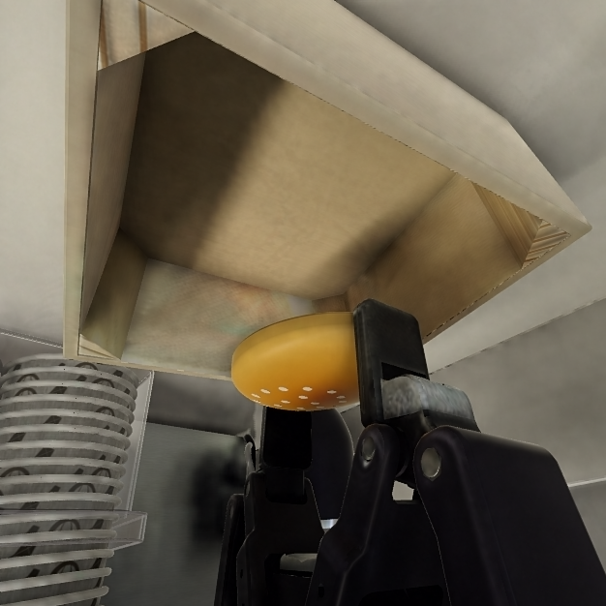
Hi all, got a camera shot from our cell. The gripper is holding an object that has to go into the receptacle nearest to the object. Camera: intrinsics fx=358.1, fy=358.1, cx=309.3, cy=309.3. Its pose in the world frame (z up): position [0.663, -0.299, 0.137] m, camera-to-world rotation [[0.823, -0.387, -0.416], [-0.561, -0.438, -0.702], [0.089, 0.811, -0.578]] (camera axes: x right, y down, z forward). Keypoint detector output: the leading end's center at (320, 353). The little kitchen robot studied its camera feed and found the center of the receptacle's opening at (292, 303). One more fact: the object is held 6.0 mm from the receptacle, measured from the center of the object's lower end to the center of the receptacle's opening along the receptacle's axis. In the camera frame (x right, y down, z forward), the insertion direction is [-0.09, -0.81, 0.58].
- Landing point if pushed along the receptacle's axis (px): (319, 340)
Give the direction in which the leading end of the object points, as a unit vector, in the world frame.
[0.03, 0.07, -1.00]
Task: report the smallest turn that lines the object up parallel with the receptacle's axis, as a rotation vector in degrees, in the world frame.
[-4, 2, 0]
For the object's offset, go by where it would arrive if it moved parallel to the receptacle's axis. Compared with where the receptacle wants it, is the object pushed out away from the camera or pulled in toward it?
Pushed out
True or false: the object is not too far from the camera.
False
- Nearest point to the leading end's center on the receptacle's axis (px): (293, 317)
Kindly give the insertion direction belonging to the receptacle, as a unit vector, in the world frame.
[0.00, 0.00, -1.00]
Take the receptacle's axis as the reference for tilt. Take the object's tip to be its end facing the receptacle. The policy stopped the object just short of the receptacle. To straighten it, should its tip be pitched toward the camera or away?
Its tip should be pitched away from the camera.
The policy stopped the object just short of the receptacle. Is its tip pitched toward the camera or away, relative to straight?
Its tip is pitched toward the camera.
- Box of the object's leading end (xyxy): [233, 309, 407, 384]
